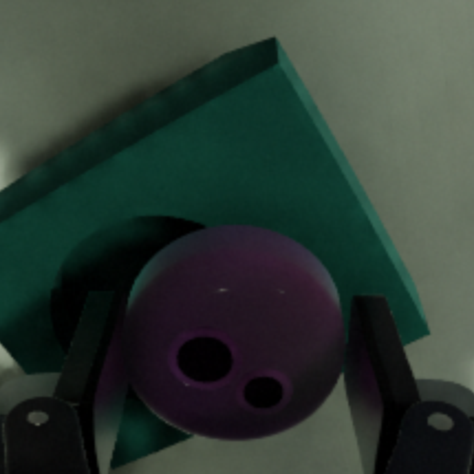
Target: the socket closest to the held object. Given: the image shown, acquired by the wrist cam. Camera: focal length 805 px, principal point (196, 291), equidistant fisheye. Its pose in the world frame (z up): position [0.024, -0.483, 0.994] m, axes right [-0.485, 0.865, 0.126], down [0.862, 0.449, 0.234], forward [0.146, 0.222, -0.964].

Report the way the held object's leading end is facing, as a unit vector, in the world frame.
[-0.34, 0.00, -0.94]
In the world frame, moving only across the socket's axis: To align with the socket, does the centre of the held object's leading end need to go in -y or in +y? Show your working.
Move right ≈ -16.1 mm, along [-0.39, 0.91, 0.15]
Move away from the camera ≈ 7.8 mm, along [0.85, 0.42, -0.33]
y: -16.1 × 0.91 + 7.8 × 0.42 = -11.4 mm
Answer: -y
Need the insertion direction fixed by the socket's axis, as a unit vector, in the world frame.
[-0.37, 0.00, -0.93]
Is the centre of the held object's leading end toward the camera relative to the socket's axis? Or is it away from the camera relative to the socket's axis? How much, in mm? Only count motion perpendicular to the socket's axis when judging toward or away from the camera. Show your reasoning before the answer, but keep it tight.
Leading end at (233, 319), socket at (158, 317)
Gap along the axis ≈ 9.1 mm
Pushed straight in, it lands at (233, 295)
Its miss has a component of 29.5 px toward the camera
Scale that way ≈ 3.76 px/mm
Offset = 29.5 / 3.76 = 7.8 mm
Answer: Toward, 7.8 mm
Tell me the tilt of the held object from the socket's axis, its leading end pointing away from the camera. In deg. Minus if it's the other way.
1
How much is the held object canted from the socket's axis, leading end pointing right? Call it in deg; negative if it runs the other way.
-1
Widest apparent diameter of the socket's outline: 223 px
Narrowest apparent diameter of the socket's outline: 187 px
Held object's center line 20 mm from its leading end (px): (231, 377)
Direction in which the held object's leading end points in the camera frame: [0.05, -0.52, 0.85]
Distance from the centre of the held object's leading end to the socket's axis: 17.9 mm
